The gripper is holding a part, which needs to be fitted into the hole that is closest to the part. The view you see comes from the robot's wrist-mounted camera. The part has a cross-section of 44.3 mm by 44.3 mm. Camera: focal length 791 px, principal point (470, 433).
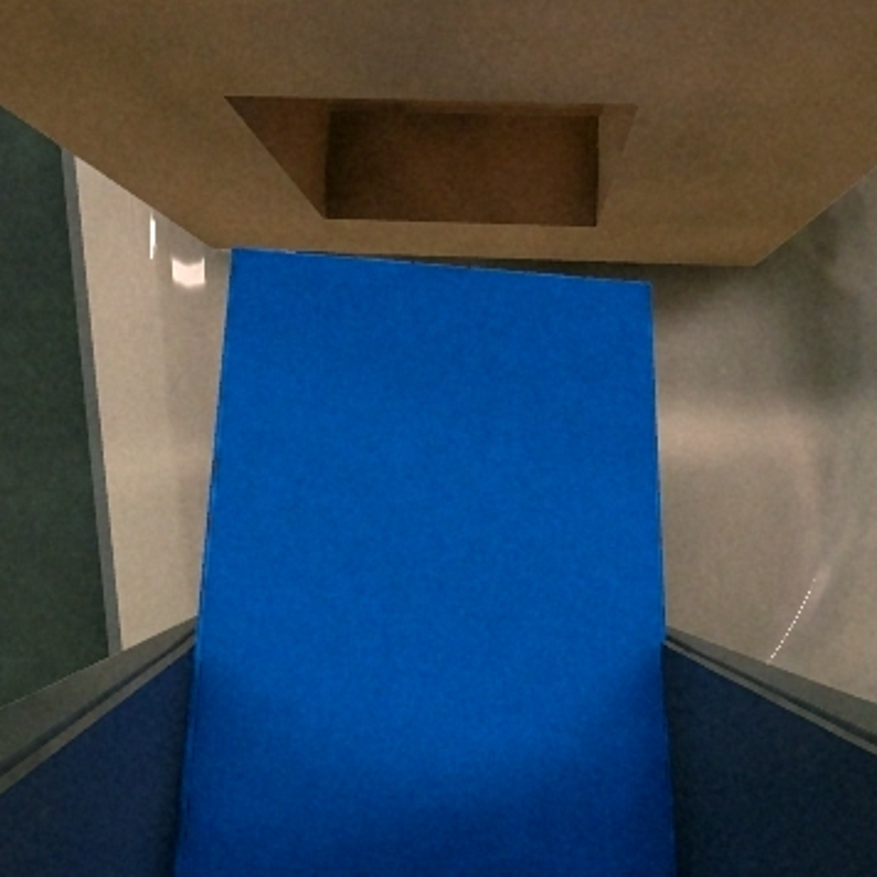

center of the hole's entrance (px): (446, 174)
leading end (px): (427, 338)
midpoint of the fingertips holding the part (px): (415, 642)
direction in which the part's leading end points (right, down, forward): [0.01, -0.97, 0.24]
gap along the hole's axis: 23 mm
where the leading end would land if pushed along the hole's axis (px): (435, 162)
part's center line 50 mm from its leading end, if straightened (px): (408, 724)
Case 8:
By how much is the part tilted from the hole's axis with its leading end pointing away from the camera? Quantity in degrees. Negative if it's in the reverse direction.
12
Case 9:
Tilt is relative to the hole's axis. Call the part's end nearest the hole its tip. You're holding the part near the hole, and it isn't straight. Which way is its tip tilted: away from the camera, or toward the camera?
away
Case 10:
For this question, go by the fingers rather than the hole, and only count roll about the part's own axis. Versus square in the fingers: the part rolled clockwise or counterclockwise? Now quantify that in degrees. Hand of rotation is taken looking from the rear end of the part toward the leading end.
clockwise, 3°
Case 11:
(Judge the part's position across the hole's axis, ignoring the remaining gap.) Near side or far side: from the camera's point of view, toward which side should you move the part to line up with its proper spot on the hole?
Far side
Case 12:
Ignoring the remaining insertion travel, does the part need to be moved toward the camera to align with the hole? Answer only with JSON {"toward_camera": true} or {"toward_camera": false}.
{"toward_camera": false}
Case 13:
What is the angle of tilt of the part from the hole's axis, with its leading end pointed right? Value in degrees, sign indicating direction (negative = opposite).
-1
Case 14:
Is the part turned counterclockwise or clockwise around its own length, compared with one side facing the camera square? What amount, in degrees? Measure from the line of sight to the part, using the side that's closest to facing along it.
clockwise, 6°
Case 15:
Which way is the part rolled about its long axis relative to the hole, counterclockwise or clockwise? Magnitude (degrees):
clockwise, 12°
